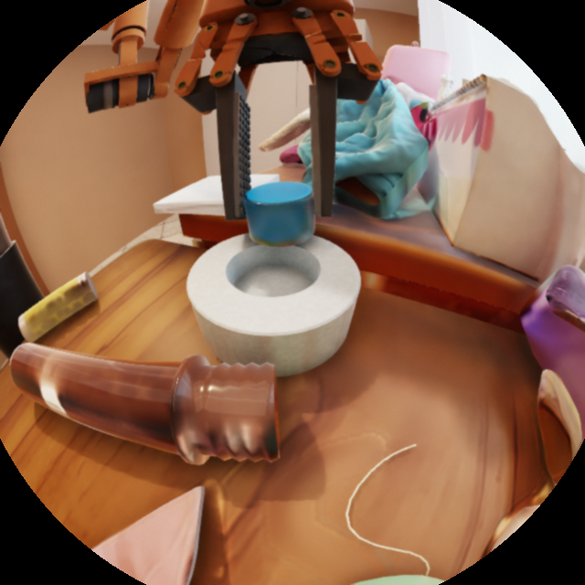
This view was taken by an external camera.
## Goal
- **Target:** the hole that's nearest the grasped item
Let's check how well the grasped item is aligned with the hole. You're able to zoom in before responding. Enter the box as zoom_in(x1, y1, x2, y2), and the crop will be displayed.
zoom_in(170, 170, 340, 340)
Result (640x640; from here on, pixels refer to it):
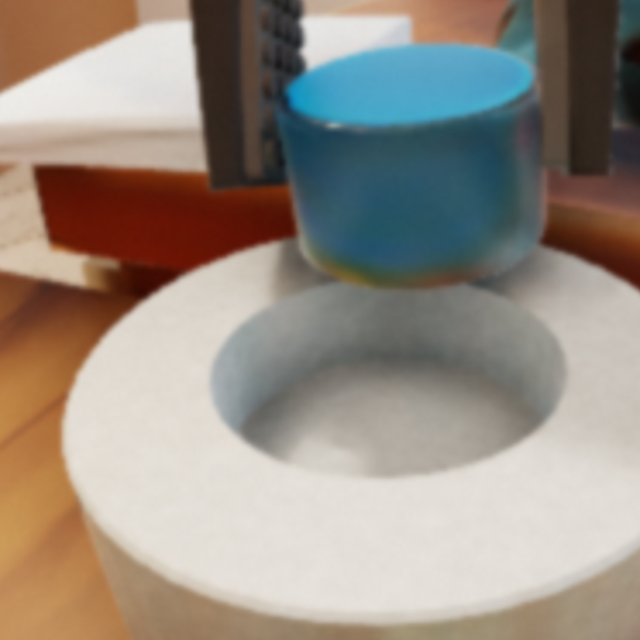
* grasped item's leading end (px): (422, 225)
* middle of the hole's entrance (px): (388, 359)
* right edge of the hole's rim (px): (565, 356)
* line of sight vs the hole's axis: 57 degrees
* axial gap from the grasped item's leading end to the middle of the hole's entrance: 2.9 mm
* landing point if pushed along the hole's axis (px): (422, 244)
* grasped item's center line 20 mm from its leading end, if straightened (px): (422, 78)
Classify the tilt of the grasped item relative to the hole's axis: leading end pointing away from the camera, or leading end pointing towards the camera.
away
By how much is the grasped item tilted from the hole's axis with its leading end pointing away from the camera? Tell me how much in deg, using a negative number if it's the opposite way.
5
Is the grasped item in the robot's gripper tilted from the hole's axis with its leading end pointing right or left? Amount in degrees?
right, 4 degrees
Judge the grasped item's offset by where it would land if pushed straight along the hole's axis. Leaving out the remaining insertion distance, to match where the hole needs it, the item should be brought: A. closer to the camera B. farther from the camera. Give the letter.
A
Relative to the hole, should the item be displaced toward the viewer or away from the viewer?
Toward the viewer
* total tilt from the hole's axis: 6 degrees
